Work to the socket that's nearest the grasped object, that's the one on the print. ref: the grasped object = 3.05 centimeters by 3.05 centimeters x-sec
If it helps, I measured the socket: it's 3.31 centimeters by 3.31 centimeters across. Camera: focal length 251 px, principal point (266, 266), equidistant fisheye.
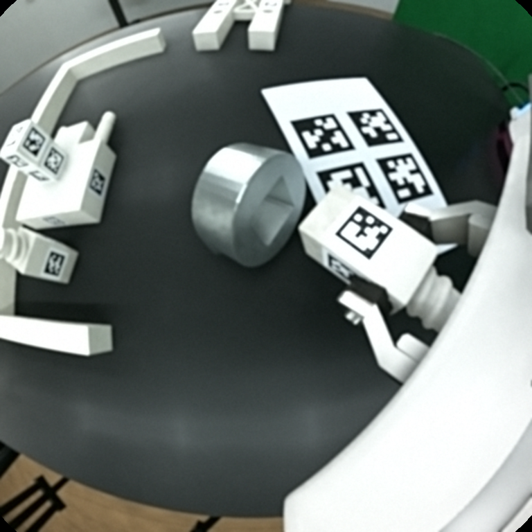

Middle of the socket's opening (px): (274, 212)
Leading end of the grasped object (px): (320, 219)
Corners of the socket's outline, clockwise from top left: (282, 173), (294, 206), (267, 247), (247, 220)
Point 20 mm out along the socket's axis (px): (303, 225)
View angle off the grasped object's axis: 69.9°
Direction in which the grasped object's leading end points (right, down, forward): [-0.71, -0.57, 0.41]
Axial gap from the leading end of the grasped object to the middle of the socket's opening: 2.98 cm
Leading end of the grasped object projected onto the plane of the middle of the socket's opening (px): (273, 200)
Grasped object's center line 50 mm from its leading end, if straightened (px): (412, 262)

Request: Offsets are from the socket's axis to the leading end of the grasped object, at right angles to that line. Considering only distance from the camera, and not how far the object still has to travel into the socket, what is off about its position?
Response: It is too close to the camera

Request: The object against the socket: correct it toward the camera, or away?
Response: away

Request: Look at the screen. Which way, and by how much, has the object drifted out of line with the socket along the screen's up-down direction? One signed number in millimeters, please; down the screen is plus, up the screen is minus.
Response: -6.3 mm

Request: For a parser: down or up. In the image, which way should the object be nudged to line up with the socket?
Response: down

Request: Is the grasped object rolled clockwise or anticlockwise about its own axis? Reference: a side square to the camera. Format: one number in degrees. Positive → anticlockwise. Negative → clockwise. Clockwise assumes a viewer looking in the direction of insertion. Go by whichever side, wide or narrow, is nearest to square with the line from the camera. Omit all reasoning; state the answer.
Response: -22.0

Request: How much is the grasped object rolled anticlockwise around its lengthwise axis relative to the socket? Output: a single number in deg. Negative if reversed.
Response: 0.6

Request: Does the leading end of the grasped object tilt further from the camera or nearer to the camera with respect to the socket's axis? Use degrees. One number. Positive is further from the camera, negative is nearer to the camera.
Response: 0.5
